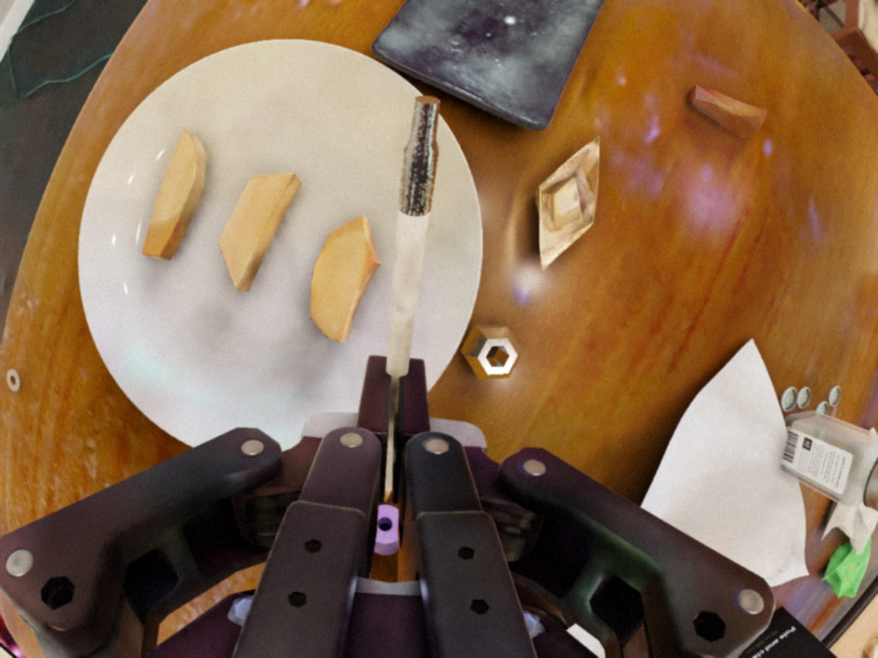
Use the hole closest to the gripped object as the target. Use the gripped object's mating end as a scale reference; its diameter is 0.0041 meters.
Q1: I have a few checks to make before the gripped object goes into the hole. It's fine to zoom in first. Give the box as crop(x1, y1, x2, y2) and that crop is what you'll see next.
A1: crop(330, 450, 430, 550)
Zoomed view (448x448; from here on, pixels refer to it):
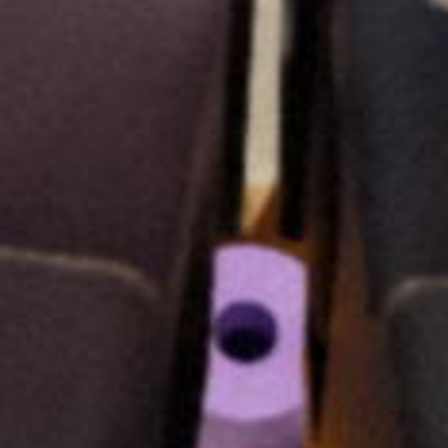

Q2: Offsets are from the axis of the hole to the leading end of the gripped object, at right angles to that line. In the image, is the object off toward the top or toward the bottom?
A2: Top

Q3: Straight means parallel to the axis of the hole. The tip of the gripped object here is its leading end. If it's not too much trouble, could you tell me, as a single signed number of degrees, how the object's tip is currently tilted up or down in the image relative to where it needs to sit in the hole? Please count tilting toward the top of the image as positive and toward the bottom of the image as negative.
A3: -4°

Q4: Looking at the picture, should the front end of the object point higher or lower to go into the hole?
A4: higher
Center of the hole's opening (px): (245, 331)
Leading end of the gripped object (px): (247, 228)
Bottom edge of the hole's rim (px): (244, 363)
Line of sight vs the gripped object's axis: 19°
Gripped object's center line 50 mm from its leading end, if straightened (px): (248, 66)
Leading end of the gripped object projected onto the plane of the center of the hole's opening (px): (247, 273)
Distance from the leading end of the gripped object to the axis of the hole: 6.8 mm
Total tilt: 4°
